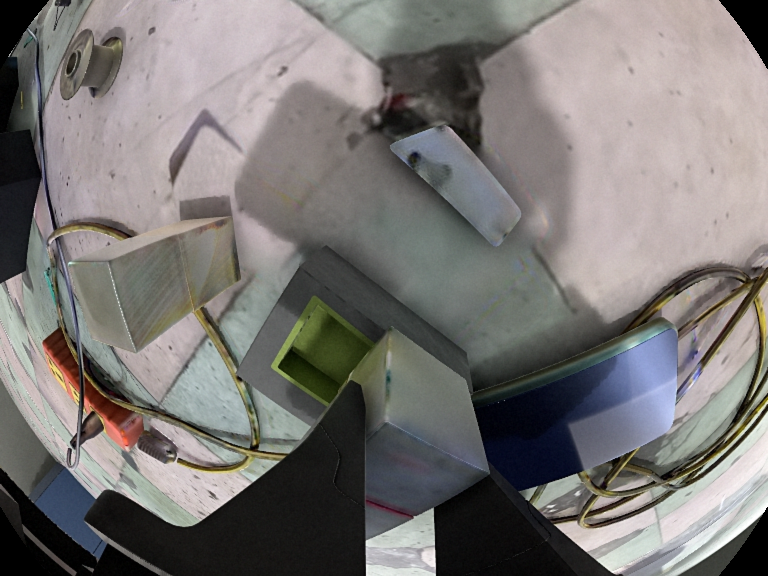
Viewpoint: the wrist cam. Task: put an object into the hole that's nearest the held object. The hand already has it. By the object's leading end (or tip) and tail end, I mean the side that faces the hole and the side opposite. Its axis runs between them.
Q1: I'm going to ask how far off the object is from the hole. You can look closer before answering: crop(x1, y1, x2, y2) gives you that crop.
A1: crop(210, 110, 670, 570)
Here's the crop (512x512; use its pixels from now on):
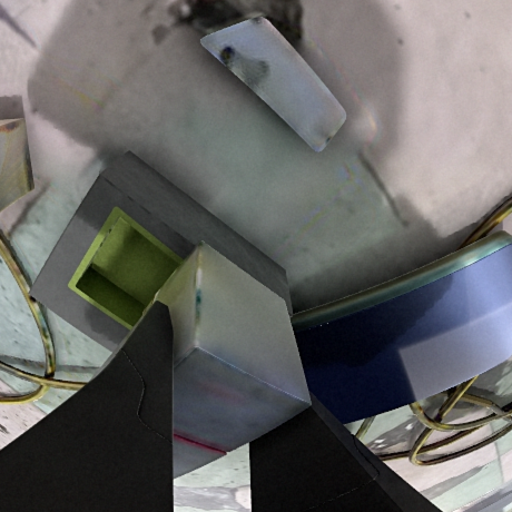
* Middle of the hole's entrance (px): (140, 287)
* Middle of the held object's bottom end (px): (214, 304)
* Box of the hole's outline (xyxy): [70, 216, 219, 343]
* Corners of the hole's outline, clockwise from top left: (118, 216), (219, 289), (158, 343), (70, 283)
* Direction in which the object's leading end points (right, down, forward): [0.04, -0.38, 0.92]
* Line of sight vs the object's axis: 41 degrees
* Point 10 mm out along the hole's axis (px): (132, 304)
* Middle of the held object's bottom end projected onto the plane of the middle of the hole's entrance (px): (216, 290)
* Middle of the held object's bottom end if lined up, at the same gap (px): (134, 300)

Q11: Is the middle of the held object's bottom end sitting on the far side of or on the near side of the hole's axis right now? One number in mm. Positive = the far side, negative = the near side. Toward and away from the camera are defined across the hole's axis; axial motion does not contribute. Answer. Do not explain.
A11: -8.2

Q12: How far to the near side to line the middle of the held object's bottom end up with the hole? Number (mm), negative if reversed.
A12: -8.2

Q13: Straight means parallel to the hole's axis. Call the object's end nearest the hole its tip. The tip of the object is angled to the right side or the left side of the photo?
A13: It is angled to the left side.
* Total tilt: 5 degrees
